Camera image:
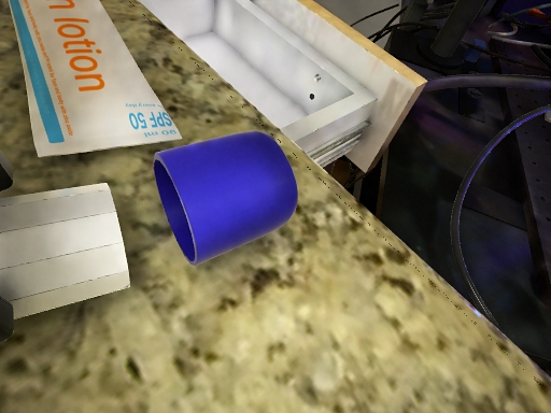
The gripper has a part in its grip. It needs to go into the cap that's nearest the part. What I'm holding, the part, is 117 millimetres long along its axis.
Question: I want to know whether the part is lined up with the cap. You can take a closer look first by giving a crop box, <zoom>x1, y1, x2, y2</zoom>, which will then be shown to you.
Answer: <zoom>0, 70, 290, 360</zoom>
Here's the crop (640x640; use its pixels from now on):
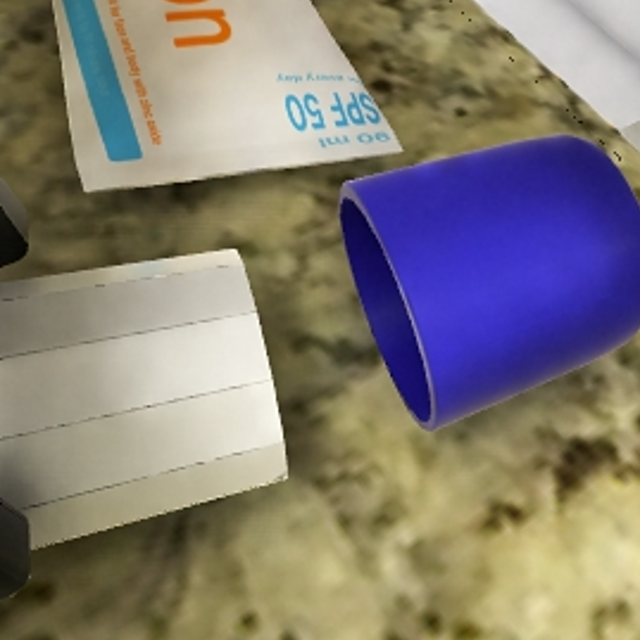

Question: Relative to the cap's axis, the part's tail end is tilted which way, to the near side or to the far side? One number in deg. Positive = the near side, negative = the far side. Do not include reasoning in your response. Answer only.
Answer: 3

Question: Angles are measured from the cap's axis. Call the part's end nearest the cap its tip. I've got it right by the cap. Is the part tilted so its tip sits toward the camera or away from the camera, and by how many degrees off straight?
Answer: Tip away from the camera, 3°

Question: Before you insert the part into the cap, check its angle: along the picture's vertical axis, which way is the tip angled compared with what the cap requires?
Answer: Down

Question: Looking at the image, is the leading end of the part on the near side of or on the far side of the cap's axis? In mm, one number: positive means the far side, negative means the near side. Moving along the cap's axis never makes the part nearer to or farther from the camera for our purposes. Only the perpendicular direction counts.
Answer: 3.0

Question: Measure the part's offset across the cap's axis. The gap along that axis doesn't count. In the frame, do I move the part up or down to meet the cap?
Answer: up

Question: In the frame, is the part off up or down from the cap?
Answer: down

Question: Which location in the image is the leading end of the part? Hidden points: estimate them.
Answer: x=261, y=365

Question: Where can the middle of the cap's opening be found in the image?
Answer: x=384, y=311

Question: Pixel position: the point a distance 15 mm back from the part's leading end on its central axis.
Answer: x=136, y=392

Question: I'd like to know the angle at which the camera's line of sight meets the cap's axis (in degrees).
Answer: 81

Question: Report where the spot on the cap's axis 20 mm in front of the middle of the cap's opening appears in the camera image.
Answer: x=238, y=360

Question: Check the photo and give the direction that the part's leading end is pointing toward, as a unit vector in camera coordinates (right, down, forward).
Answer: [0.87, -0.20, 0.46]

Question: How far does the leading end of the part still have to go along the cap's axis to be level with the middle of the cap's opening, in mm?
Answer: 17.6 mm

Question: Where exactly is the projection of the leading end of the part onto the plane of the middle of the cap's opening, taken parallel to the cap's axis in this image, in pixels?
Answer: x=385, y=323
